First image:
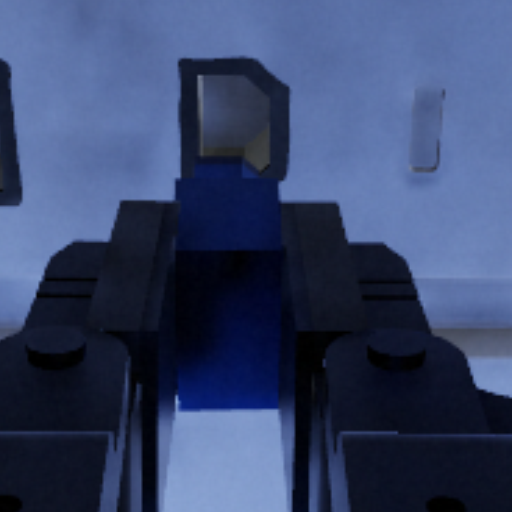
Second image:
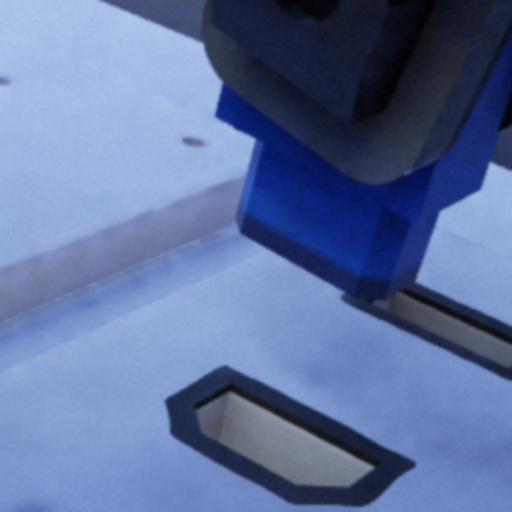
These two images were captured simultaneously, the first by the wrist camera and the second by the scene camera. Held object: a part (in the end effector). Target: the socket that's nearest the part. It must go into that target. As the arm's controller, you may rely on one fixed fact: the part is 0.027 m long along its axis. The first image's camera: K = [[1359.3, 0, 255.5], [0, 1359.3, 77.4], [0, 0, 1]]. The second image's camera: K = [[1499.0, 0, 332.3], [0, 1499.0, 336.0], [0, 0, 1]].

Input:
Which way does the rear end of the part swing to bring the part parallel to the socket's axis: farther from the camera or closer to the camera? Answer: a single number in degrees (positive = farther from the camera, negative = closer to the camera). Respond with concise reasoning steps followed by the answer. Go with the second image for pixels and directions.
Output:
If it were straight, the part would be seen about 65° from end-on
It's seen about 62° from end-on
Its rear end leans 65 - 62 = 3° closer to the camera, so its leading end points farther from the camera
Answer: 3
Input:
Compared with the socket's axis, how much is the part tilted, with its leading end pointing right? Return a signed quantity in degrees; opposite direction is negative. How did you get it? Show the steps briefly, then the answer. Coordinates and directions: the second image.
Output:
Leading end at [319, 253]
10 mm back along its center line: [347, 156]
If it were straight, that would be at [341, 152]
The difference has a component of 7.2 px right
At about 11.34 px/mm, that's 7.2 / 11.34 = 0.6 mm
Its rear end leans asin(0.6 / 10) = 3° that way, so its leading end points left
Answer: -3
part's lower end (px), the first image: [227, 213]
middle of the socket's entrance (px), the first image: [232, 133]
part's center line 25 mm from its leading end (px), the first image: [227, 323]
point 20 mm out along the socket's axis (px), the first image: [230, 212]
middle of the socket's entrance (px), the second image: [277, 438]
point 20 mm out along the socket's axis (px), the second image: [318, 256]
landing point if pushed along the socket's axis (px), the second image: [278, 436]
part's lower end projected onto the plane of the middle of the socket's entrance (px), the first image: [230, 134]
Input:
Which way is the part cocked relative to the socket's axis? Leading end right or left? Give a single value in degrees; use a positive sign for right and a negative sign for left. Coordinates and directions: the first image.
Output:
-1
